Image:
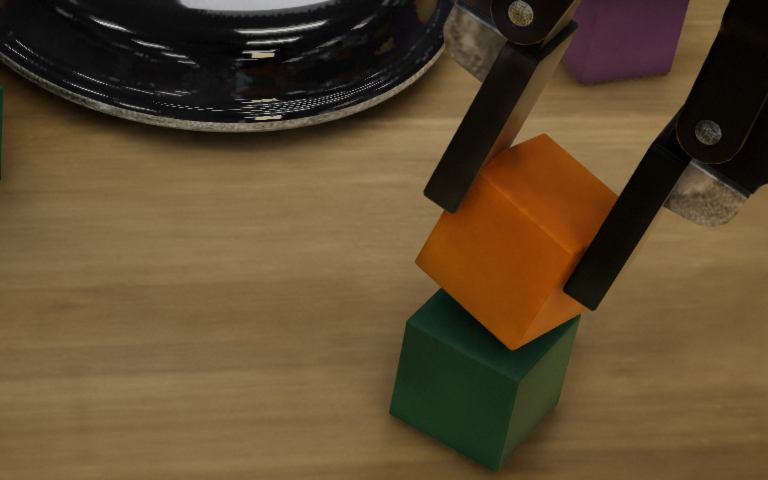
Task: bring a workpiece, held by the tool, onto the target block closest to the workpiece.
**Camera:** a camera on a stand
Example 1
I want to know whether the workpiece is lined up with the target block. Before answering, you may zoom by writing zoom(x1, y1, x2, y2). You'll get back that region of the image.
zoom(350, 140, 680, 470)
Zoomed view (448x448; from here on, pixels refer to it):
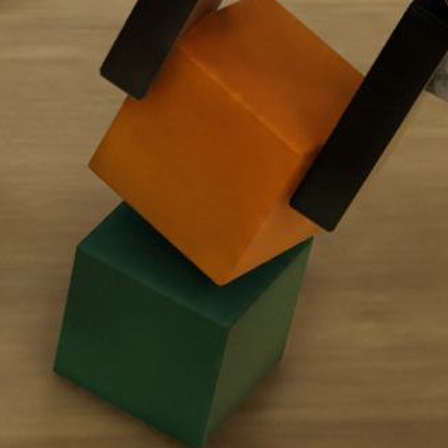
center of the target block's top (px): [197, 239]
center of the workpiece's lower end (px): [202, 201]
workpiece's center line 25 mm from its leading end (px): [281, 71]
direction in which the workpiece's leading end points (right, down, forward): [-0.41, 0.72, 0.56]
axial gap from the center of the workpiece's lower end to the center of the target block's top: 5 mm
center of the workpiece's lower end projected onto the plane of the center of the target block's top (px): [196, 228]
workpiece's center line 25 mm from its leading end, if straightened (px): [233, 65]

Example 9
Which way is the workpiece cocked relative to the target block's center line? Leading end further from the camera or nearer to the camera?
nearer

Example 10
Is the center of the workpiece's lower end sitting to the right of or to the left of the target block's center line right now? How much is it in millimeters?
0 mm

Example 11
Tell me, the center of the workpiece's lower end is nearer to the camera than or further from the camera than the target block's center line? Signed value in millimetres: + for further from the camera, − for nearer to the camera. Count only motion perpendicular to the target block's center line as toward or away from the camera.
2

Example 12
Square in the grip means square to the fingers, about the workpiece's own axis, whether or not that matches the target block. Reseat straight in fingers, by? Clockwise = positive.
-13°

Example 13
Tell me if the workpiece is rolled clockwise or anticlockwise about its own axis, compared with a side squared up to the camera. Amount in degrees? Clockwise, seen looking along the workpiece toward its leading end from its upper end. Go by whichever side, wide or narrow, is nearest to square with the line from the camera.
clockwise, 19°

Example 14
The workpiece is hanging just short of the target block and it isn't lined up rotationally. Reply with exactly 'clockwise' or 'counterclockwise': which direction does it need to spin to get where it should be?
counterclockwise

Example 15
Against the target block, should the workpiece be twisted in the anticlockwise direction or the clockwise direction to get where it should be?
anticlockwise

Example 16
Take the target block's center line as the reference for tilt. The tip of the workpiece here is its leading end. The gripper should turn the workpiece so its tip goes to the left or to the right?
So the tip goes to the right.

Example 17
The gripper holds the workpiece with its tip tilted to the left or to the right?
The tip is tilted to the left.
